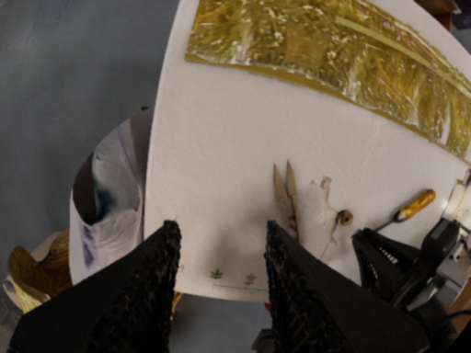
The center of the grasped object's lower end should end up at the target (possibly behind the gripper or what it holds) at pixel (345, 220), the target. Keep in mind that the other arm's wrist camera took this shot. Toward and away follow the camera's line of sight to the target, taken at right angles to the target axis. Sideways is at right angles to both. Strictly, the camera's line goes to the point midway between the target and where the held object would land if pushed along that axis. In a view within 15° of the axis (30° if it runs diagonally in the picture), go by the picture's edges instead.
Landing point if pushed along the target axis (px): (348, 224)

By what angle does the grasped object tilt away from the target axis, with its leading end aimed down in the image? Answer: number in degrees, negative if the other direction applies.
15

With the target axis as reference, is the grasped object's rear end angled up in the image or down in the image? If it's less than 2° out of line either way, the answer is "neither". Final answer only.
Up
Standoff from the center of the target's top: 25.0 mm
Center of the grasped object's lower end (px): (357, 235)
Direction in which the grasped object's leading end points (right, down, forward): [-0.25, -0.18, 0.95]

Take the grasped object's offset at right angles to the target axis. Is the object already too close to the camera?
No

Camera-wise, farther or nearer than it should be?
Farther
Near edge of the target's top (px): (341, 215)
